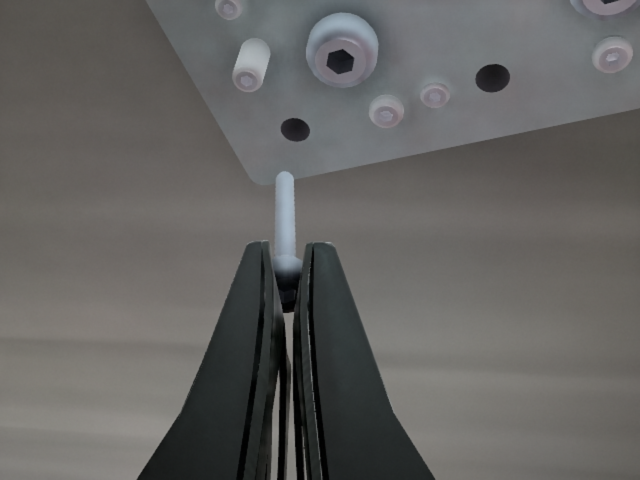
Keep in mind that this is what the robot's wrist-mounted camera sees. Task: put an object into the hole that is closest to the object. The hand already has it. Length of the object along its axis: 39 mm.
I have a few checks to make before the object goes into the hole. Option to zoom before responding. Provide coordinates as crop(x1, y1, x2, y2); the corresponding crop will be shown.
crop(90, 50, 380, 340)
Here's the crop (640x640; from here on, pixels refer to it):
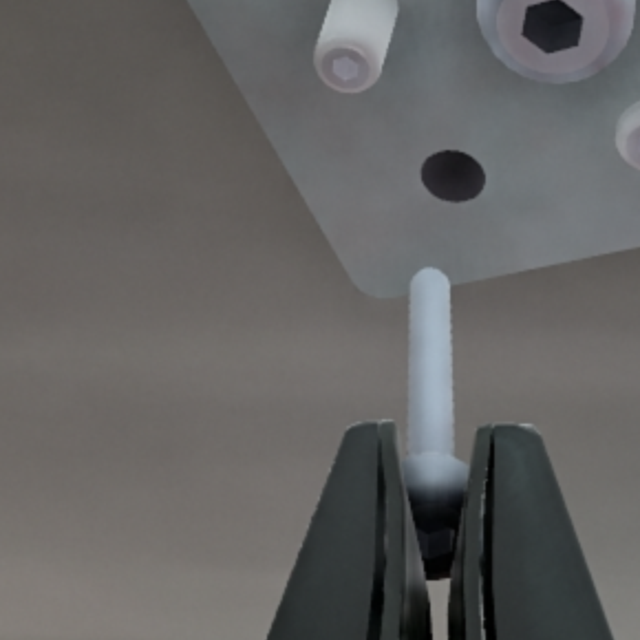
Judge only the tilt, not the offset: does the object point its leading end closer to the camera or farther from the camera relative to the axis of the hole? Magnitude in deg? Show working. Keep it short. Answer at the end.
Leading end at [429, 282]
30 mm back along its center line: [430, 464]
If it were straight, that would be at [370, 552]
The difference has a component of 81.2 px closer to the camera
At about 8.66 px/mm, that's 81.2 / 8.66 = 9.4 mm
Its back end leans asin(9.4 / 30) = 18° that way, so its leading end points farther from the camera
Answer: farther, 18°
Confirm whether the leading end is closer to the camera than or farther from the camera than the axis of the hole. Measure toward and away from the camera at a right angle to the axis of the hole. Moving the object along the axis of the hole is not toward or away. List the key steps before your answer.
Leading end at [429, 282], hole at [452, 176]
Gap along the axis ≈ 12.3 mm
Pushed straight in, it lands at [449, 193]
Its miss has a component of 17.2 px farther from the camera
Scale that way ≈ 8.49 px/mm
Offset = 17.2 / 8.49 = 2.0 mm
Answer: farther
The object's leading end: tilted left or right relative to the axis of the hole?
left
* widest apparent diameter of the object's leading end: 40 px
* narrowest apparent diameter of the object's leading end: 36 px
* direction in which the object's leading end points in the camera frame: [-0.04, -0.50, 0.86]
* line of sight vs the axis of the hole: 39°
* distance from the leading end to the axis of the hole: 2.0 mm
